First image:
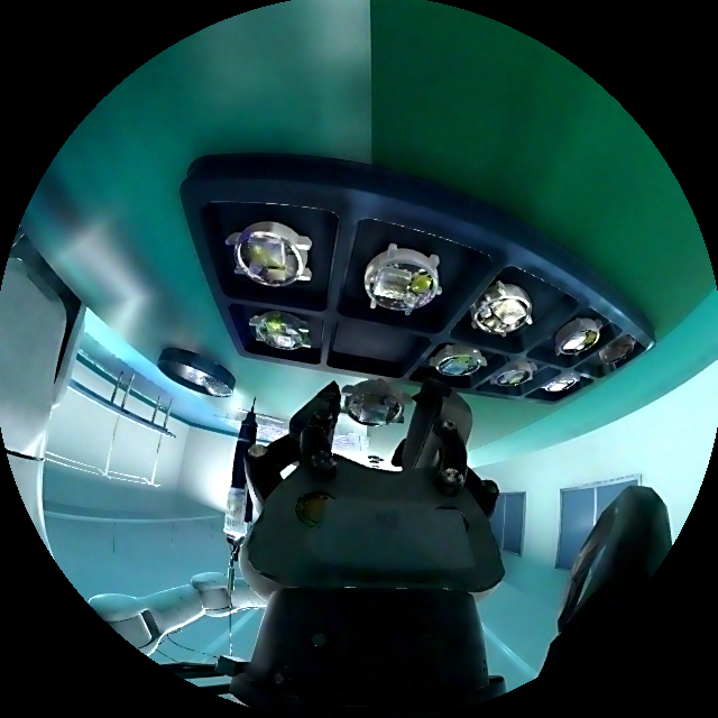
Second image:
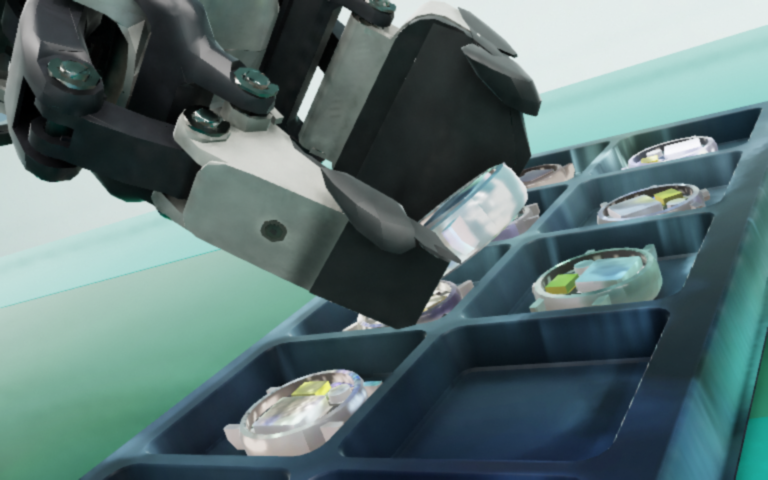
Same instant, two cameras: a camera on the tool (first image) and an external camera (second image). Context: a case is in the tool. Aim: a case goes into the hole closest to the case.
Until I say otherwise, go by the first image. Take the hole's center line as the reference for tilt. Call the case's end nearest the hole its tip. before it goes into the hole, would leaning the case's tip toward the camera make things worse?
no

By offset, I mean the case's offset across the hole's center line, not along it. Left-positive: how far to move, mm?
2.8 mm
